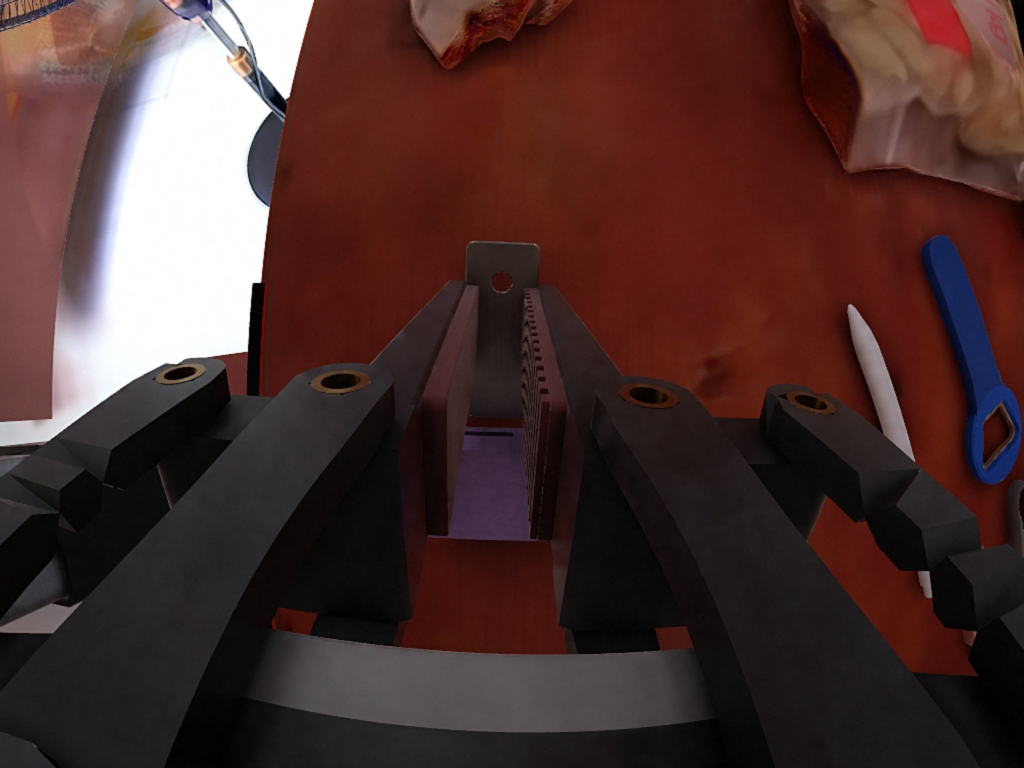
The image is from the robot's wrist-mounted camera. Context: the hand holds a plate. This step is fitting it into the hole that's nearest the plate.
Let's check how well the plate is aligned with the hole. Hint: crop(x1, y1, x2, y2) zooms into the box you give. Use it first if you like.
crop(340, 210, 640, 510)
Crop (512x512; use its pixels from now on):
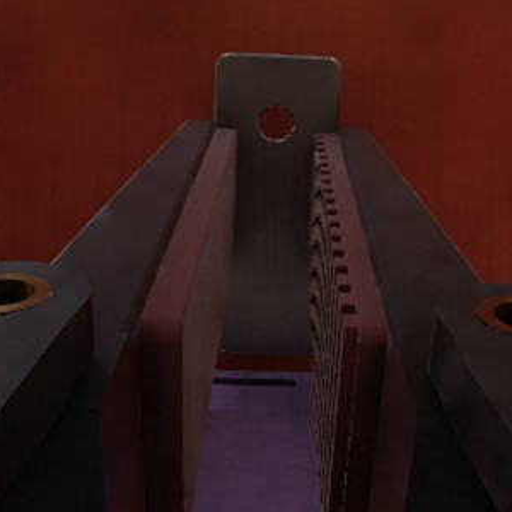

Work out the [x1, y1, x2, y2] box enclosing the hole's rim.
[174, 376, 295, 386]

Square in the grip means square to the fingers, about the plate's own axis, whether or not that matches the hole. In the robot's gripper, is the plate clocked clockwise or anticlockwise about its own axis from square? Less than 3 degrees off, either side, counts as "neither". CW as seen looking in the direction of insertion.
neither

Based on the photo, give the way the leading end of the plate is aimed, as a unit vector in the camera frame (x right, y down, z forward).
[-0.05, 0.91, 0.42]

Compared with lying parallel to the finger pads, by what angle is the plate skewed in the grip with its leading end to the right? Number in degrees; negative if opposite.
0

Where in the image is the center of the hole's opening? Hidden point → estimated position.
[235, 381]

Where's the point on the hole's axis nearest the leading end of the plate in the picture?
[235, 360]

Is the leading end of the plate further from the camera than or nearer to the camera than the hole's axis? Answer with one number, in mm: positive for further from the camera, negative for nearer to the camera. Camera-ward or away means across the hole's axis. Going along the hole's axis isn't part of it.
3

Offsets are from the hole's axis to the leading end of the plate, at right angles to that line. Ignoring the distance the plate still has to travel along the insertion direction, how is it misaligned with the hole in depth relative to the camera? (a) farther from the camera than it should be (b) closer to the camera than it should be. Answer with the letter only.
a

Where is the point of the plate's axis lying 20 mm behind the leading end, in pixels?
[271, 238]

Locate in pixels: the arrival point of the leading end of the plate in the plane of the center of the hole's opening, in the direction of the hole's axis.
[267, 375]

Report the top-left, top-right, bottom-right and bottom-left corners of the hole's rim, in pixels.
[176, 376], [295, 379], [295, 386], [174, 383]

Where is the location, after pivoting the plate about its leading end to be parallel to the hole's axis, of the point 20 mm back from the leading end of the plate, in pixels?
[269, 233]

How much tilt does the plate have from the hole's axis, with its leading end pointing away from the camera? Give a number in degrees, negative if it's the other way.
6

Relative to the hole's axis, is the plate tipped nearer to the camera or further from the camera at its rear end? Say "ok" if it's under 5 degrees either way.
nearer

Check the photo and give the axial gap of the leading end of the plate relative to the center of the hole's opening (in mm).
4

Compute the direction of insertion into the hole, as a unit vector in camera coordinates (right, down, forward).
[-0.03, 0.95, 0.32]

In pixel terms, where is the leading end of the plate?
[267, 353]
